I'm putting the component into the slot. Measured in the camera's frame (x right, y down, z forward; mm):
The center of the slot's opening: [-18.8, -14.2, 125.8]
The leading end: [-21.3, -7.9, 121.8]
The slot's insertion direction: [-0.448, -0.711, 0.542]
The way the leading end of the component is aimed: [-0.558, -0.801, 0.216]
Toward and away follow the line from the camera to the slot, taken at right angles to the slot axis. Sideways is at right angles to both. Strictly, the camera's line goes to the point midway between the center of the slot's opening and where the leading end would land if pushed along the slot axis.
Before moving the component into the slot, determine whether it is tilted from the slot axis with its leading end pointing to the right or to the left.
Left
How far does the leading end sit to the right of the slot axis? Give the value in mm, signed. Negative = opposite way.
-5.6
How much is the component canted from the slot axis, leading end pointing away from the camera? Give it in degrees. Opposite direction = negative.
-20
